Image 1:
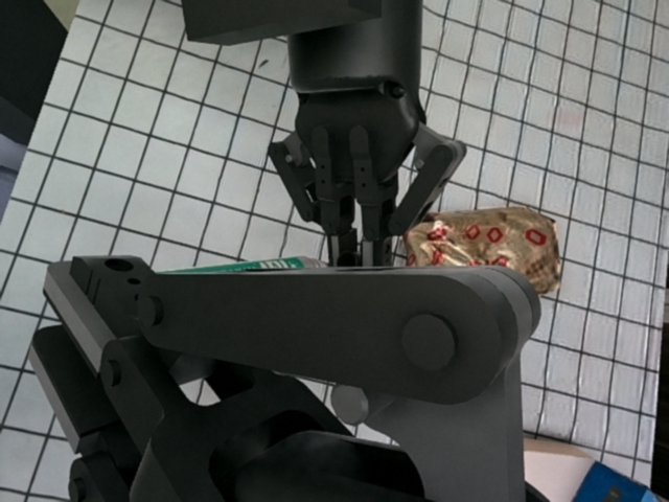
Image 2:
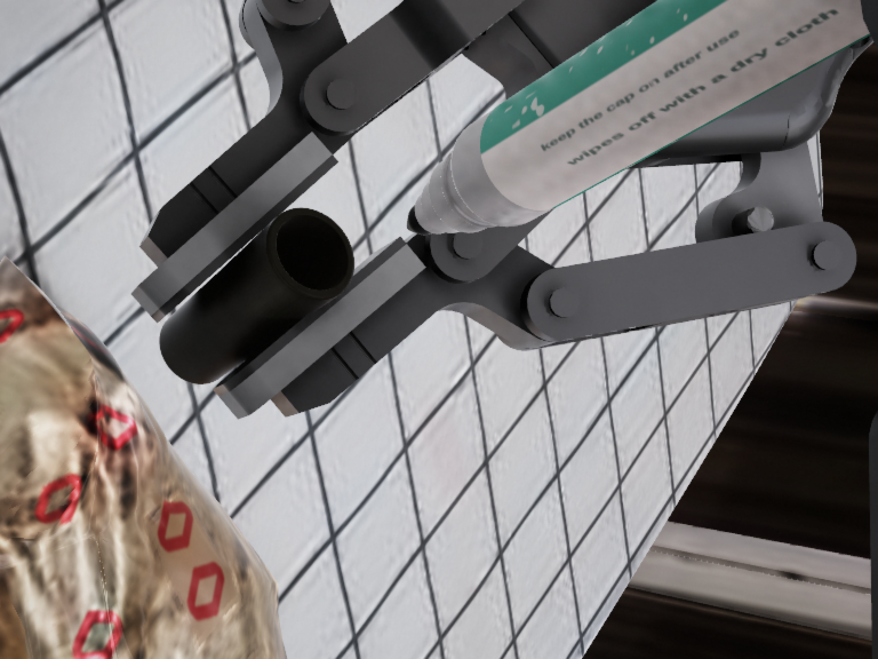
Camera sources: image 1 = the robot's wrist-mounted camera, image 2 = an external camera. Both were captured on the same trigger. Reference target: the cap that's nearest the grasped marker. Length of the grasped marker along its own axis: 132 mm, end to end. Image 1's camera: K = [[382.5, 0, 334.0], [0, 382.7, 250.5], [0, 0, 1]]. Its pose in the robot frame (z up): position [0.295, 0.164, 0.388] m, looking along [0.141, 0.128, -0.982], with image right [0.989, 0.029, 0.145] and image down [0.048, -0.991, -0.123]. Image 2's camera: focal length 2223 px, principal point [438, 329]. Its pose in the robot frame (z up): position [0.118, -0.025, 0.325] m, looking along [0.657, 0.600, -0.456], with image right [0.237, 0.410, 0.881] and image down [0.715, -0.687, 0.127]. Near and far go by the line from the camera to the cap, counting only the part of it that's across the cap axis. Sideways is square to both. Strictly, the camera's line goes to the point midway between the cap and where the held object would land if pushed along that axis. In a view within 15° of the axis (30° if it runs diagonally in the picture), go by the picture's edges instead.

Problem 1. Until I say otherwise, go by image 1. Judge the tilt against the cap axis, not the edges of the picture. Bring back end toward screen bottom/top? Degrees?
Toward screen top, 10°

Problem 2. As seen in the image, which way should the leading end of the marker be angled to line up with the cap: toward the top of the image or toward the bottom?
bottom
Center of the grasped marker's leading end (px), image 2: [410, 226]
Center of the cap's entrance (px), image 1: [346, 262]
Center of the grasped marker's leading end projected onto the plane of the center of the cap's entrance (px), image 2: [323, 294]
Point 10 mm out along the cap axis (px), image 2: [343, 227]
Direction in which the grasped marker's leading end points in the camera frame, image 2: [-0.45, 0.23, 0.86]

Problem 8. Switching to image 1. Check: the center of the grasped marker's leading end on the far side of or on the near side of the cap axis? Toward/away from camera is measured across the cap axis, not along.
Near side
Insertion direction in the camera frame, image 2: [-0.52, 0.36, 0.77]
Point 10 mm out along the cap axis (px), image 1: [338, 260]
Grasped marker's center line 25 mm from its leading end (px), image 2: [489, 179]
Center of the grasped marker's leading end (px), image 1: [330, 266]
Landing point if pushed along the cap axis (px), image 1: [353, 270]
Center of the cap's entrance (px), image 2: [312, 252]

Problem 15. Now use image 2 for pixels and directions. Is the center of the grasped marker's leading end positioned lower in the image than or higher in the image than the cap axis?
Lower

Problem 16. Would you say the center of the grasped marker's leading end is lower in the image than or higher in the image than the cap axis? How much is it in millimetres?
6 mm lower
